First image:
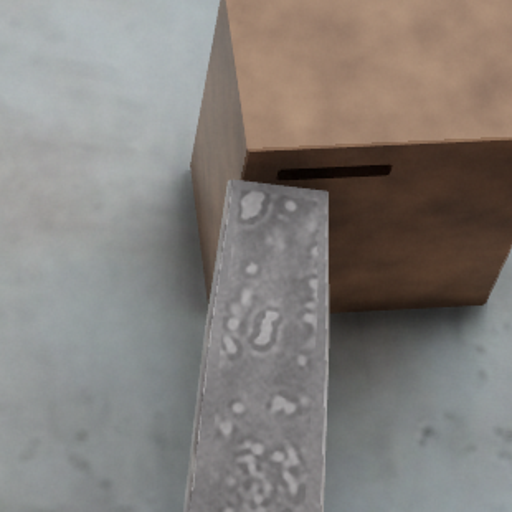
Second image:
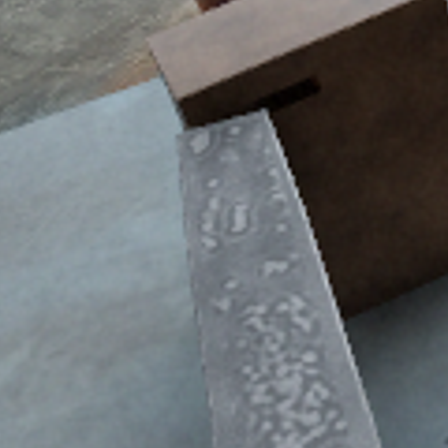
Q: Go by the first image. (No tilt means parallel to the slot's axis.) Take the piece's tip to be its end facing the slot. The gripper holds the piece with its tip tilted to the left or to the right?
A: The tip is tilted to the right.
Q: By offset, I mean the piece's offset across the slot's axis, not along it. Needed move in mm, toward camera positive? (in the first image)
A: -3.8 mm
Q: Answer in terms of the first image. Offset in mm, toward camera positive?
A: 3.8 mm
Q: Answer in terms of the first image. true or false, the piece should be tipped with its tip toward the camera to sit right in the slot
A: false
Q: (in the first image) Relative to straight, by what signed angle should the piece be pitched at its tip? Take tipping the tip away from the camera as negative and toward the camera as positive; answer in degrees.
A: -13°
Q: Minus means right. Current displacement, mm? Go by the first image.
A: 11.1 mm
